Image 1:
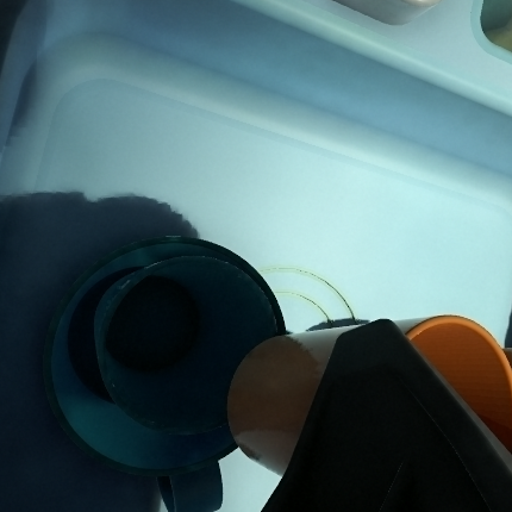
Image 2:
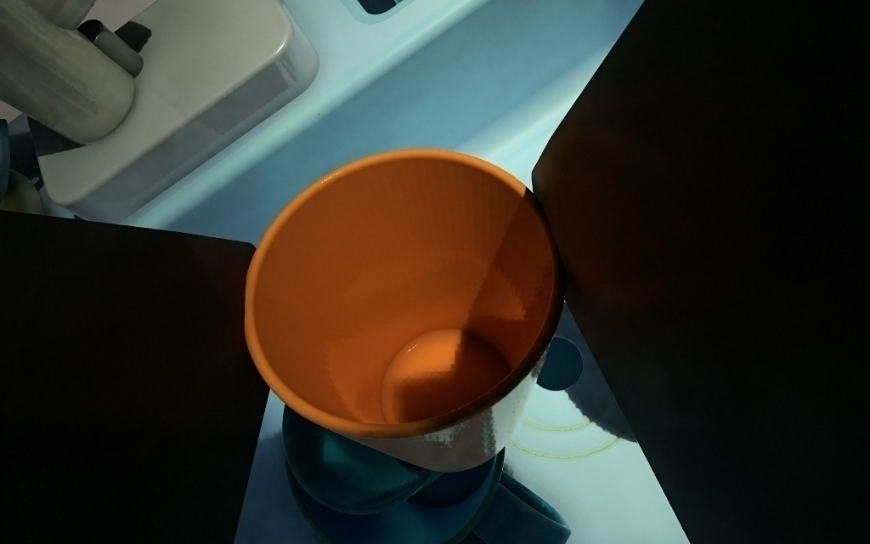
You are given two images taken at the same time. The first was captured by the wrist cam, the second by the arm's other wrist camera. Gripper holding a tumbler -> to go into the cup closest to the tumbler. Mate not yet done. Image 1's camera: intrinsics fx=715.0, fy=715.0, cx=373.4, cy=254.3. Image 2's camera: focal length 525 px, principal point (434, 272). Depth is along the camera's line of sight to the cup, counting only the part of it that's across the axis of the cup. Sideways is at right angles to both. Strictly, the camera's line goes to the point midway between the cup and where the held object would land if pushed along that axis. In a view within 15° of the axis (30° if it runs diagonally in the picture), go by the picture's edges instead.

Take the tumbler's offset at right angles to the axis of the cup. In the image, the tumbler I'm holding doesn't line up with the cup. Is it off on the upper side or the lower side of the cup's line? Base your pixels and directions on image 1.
lower
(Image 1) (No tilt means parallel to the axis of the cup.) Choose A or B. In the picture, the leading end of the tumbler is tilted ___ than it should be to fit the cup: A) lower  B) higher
A
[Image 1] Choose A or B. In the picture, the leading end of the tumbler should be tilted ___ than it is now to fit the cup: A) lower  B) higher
B
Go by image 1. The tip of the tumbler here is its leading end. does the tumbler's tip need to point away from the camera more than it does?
yes
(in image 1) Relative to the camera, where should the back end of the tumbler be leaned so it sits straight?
Toward the camera
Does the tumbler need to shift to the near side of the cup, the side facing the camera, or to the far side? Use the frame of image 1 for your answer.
near
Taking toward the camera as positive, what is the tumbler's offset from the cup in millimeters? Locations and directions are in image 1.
-23 mm
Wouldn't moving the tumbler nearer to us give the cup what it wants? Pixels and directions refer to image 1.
Yes
